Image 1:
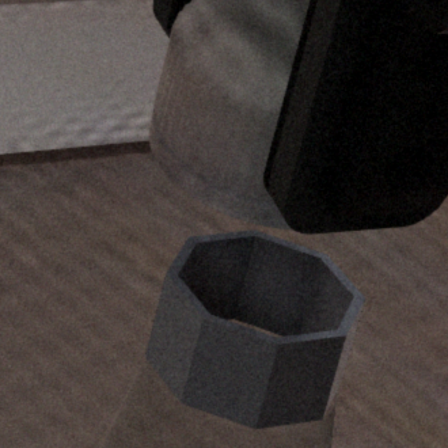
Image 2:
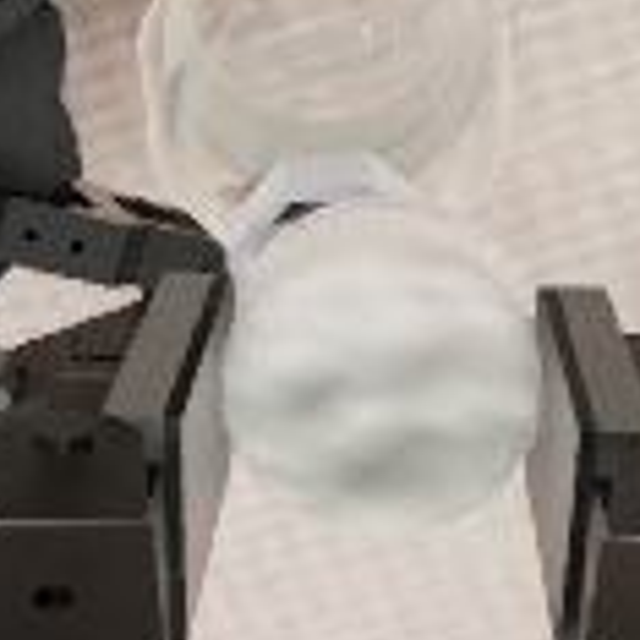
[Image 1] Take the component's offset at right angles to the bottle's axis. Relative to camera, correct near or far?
Near
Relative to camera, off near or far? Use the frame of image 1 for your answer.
Far
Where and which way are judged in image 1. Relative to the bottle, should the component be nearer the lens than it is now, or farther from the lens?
Nearer
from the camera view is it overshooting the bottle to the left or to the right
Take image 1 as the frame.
to the left
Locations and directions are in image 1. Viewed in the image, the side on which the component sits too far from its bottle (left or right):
Left
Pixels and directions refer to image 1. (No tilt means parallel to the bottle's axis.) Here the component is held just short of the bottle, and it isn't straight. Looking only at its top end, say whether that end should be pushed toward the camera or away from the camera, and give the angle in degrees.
Away from the camera, 4°
